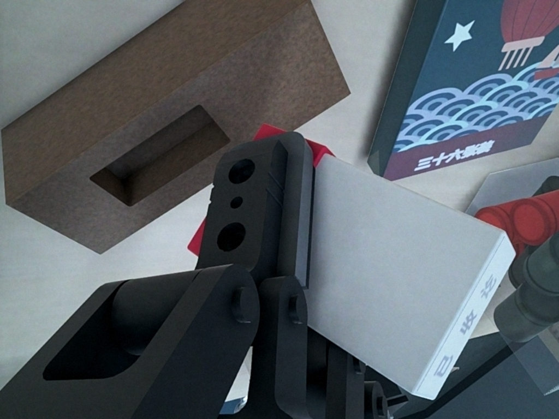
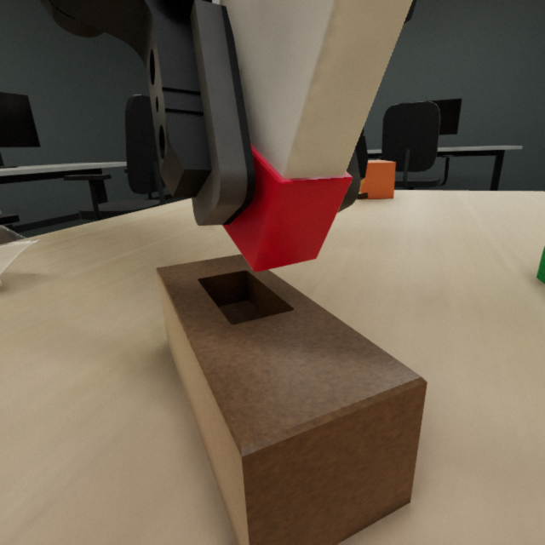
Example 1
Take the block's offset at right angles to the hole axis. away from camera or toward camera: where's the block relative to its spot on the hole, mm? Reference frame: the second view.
toward camera, 17 mm
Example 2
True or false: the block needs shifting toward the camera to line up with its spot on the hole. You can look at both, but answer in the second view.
False
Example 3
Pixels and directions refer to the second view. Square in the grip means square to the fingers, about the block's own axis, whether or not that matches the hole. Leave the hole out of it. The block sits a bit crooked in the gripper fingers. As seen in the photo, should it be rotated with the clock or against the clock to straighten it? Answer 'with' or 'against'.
with
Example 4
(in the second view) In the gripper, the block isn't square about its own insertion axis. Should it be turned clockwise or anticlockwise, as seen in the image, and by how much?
clockwise, 9°
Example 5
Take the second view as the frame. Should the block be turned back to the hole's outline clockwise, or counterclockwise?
clockwise
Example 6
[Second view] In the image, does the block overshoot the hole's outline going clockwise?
No.
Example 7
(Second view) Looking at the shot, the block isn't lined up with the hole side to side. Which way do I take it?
Left
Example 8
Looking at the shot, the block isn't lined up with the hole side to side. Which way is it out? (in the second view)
Right
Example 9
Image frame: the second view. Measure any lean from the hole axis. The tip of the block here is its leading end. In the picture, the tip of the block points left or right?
left
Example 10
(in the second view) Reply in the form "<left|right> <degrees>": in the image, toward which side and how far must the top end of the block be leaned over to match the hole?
left 14
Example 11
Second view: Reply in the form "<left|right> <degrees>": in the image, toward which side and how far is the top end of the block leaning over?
right 14
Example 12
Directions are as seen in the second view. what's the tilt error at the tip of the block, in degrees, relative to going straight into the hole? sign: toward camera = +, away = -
-25°
